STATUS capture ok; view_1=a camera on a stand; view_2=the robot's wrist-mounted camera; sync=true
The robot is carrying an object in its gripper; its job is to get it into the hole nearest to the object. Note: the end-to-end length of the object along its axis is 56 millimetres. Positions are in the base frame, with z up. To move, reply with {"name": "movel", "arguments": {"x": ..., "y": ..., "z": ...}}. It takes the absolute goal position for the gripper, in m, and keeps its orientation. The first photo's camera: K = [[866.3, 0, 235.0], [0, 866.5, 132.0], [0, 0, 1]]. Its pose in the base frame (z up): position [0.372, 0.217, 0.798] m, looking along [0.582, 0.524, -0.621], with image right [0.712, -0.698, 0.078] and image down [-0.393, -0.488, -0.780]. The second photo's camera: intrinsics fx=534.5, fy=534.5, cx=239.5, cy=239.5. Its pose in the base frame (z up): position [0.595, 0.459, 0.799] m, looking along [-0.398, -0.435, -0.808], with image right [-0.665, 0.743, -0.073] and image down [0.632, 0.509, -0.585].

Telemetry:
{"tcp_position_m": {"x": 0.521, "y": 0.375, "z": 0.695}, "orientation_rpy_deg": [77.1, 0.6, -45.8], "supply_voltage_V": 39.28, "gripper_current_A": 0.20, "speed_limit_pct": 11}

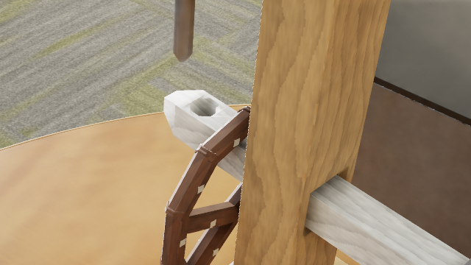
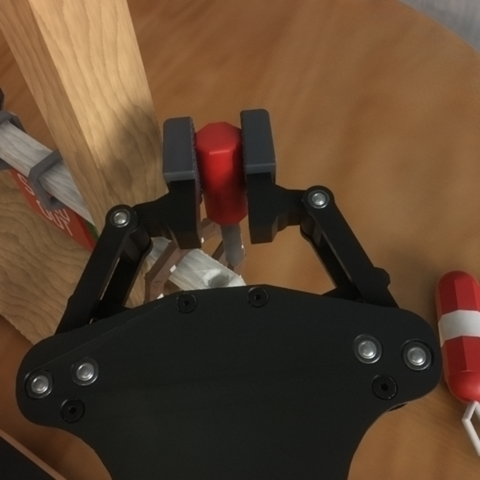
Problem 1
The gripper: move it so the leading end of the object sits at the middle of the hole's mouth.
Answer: {"name": "movel", "arguments": {"x": 0.524, "y": 0.367, "z": 0.680}}
